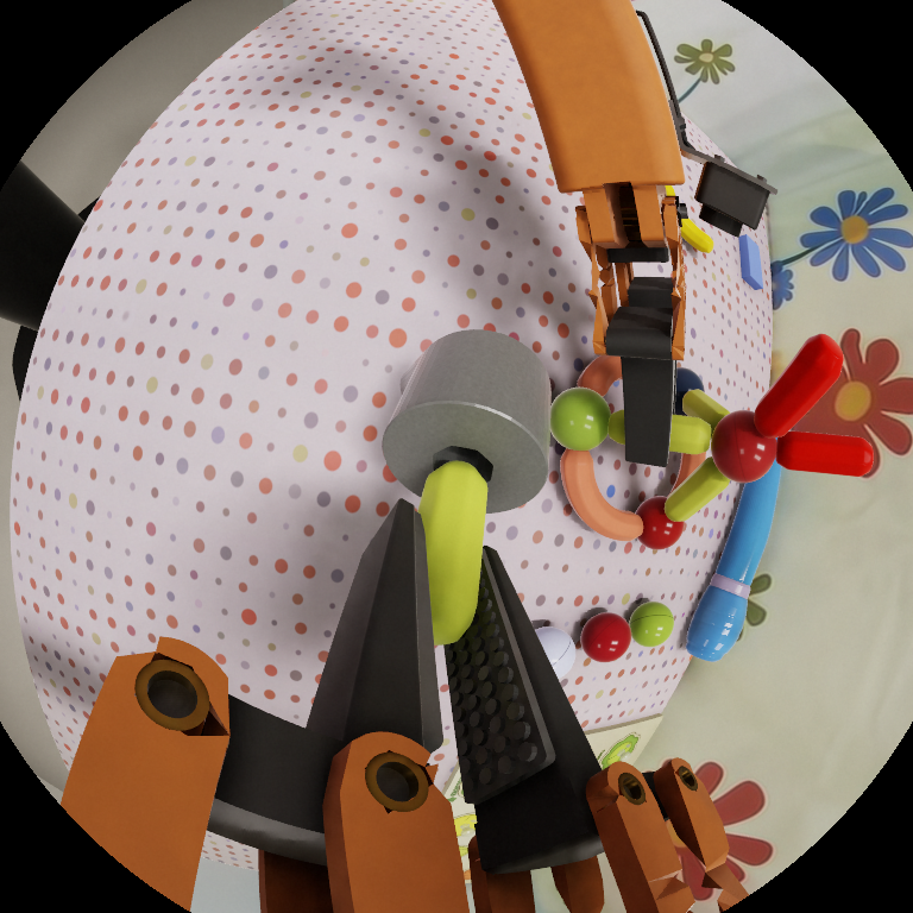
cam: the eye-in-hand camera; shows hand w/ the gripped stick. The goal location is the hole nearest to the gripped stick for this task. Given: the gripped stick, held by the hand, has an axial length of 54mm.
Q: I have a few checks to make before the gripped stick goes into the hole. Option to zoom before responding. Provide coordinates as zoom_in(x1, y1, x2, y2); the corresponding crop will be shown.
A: zoom_in(300, 360, 600, 660)
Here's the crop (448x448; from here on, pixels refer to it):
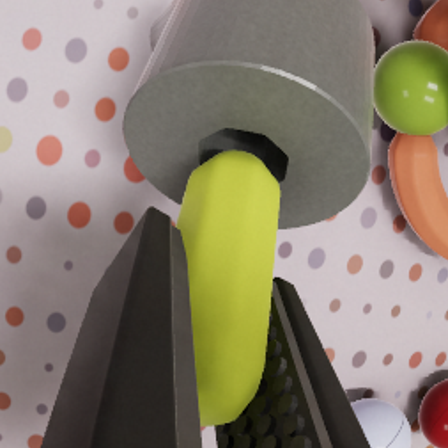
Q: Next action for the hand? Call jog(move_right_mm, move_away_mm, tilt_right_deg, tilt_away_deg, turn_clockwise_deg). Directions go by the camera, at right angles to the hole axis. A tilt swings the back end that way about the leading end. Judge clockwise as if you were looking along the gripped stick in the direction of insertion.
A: jog(0.5, -1.6, -2, 13, 0)
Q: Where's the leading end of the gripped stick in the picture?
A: [237, 172]
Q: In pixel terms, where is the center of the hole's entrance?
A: [242, 160]
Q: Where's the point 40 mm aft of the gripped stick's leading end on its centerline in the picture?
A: [207, 334]
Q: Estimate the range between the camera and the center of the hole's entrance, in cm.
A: 11.3 cm
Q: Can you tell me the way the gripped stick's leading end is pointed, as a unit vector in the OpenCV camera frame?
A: [0.12, -0.59, 0.80]
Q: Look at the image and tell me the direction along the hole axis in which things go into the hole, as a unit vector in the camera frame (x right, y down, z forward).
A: [0.20, -0.74, 0.64]
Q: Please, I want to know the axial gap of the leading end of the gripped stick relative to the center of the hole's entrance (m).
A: 0.002 m
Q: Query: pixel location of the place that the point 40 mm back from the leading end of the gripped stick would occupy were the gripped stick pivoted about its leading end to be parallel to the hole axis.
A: [191, 355]
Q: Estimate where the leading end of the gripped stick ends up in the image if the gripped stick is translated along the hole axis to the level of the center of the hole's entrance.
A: [239, 164]
